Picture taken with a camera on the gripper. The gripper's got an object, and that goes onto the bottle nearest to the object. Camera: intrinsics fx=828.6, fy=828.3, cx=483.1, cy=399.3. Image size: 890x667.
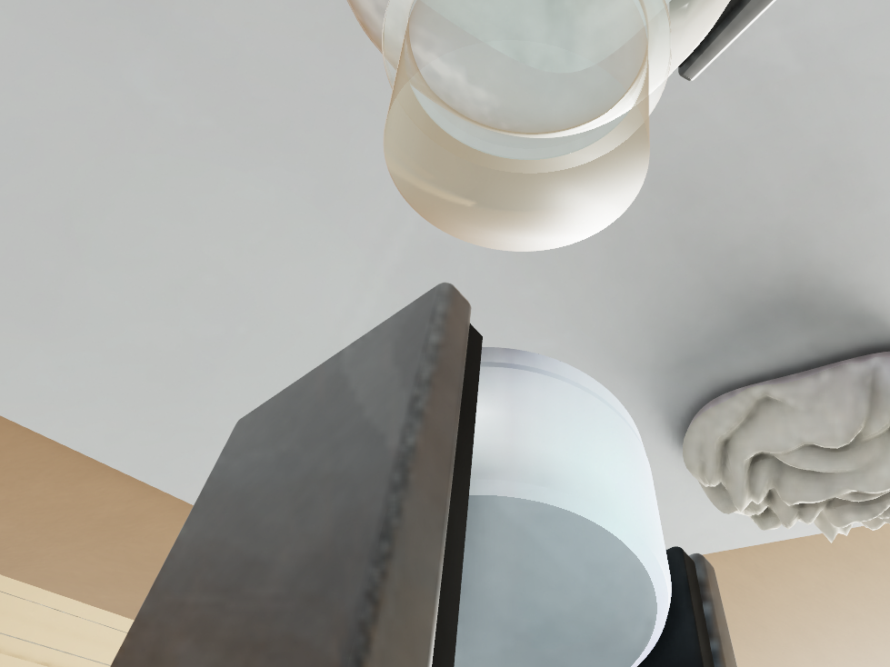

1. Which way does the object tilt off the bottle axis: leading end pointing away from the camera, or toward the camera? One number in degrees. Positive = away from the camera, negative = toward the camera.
+20

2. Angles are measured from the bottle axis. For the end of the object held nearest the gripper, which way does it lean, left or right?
right

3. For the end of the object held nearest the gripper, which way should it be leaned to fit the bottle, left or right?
left

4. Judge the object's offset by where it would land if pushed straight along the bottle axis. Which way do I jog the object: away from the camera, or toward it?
toward

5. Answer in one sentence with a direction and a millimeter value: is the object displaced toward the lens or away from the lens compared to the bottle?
It is displaced 17.0 mm away from the lens.

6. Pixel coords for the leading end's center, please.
(486, 477)

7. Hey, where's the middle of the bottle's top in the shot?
(515, 160)

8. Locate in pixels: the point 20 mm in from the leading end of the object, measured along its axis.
(483, 615)

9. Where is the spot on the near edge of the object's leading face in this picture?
(497, 346)

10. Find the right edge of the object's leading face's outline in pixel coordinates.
(643, 488)

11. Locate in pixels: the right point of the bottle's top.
(648, 173)

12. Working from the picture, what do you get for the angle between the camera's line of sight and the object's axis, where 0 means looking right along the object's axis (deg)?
43°

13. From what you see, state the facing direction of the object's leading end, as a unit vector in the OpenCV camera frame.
[0.02, -0.61, 0.79]

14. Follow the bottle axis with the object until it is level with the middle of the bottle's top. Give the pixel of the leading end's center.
(509, 254)

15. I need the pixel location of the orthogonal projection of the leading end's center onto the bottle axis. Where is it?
(490, 400)

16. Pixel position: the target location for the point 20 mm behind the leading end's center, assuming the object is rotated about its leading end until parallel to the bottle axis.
(470, 646)
